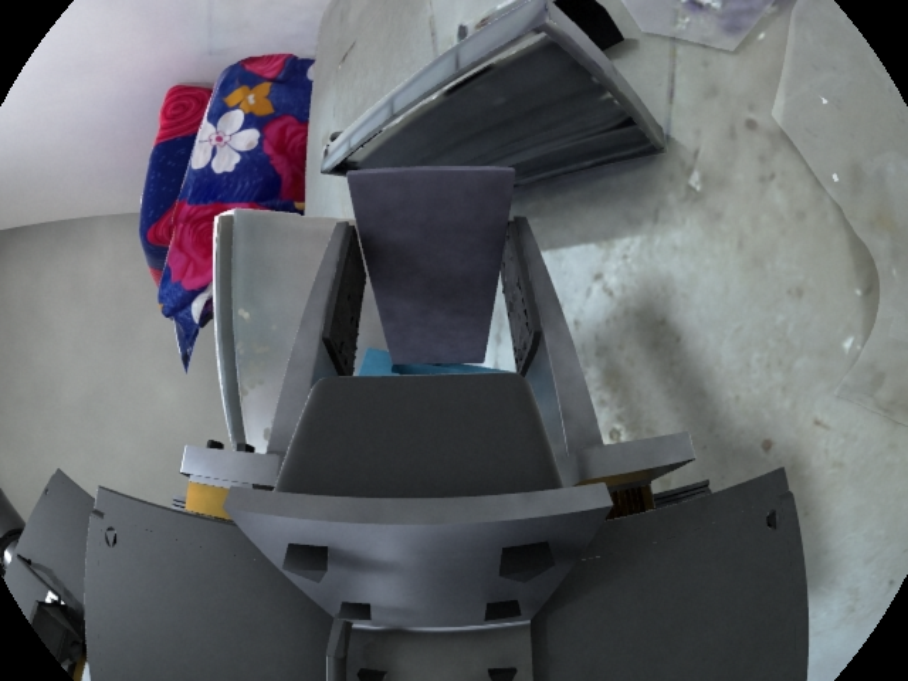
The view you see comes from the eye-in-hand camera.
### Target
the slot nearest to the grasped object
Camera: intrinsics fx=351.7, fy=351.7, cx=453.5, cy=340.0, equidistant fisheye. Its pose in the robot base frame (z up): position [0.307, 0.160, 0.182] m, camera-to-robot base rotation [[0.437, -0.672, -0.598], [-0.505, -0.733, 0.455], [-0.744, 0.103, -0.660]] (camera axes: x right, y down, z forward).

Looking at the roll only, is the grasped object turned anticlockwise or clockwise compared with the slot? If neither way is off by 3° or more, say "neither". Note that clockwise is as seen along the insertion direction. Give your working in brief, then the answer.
Across its leading end, its midline runs from (392, 362) to (483, 361)
Matched to the slot, that would run from (393, 354) to (483, 369)
So it's rolled about 12° anticlockwise
Answer: Anticlockwise
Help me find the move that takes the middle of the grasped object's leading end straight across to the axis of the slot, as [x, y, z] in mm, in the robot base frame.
[-0.4, -5.4, 0.7]
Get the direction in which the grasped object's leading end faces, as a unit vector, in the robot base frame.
[-0.87, 0.00, -0.49]
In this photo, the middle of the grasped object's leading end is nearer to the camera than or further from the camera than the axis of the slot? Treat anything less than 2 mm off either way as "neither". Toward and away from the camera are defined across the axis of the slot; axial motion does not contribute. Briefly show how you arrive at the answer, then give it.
Leading end at (437, 362), slot at (441, 373)
Gap along the axis ≈ 3.1 mm
Pushed straight in, it lands at (438, 365)
Its miss has a component of 9.0 px further from the camera
Scale that way ≈ 1.74 px/mm
Offset = 9.0 / 1.74 = 5.2 mm
Answer: Further
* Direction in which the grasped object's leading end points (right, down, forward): [-0.02, 0.54, 0.84]
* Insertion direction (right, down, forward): [-0.01, 0.53, 0.85]
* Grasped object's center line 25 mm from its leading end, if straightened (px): (436, 335)
